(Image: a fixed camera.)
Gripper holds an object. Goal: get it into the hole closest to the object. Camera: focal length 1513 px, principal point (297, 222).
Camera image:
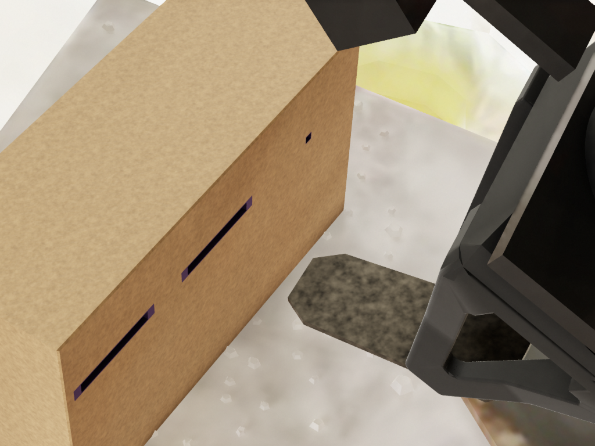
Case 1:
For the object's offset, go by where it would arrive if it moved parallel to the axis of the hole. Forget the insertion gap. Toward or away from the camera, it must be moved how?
Away from the camera

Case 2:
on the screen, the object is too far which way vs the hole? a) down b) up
b

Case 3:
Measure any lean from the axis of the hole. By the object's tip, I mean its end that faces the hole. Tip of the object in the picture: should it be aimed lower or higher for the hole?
higher

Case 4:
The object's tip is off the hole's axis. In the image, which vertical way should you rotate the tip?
Up

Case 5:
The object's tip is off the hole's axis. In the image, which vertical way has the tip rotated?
Down

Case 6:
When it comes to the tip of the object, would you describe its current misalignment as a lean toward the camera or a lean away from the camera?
Away

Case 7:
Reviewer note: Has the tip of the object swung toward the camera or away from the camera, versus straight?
The tip has swung 2° away from the camera.

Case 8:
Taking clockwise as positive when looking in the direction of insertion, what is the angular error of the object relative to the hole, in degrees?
-4°

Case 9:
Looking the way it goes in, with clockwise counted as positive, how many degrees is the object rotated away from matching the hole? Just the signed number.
-4

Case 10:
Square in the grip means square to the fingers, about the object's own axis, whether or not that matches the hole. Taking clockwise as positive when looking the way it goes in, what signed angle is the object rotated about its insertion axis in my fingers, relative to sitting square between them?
-3°
